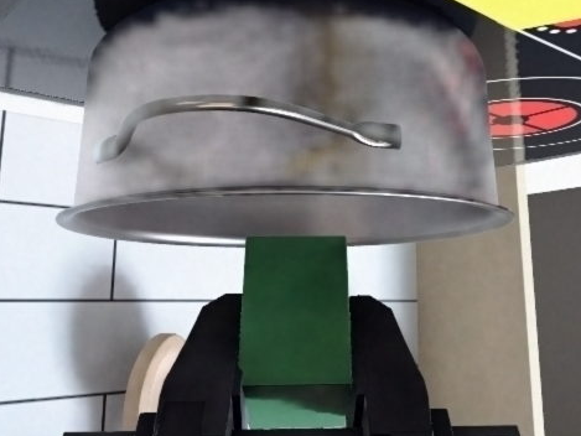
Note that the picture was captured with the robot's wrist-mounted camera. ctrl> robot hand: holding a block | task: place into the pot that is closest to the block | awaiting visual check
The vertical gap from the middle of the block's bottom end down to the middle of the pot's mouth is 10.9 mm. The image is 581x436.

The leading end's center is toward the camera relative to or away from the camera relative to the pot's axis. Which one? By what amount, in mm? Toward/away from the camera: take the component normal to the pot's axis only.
Can't tell exactly from this view: somewhere between 7.0 mm toward and 6.0 mm away. I'd look again from closer, or from another side.
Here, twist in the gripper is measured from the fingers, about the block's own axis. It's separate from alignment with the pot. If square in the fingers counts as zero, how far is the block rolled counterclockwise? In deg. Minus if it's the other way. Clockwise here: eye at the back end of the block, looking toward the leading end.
1
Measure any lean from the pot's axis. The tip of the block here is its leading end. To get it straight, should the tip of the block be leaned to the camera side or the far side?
Lean it 22° to the camera side.
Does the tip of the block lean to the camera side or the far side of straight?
It leans to the far side, by 22°.
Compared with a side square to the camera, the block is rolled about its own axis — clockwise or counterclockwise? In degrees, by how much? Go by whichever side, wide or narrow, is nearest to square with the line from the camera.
counterclockwise, 1°
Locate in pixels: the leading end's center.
(297, 268)
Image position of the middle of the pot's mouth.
(290, 229)
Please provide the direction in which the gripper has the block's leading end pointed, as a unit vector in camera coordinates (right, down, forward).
[-0.03, -0.82, 0.57]
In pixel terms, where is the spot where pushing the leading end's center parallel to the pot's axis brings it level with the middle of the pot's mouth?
(297, 228)
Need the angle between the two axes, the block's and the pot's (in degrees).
22°
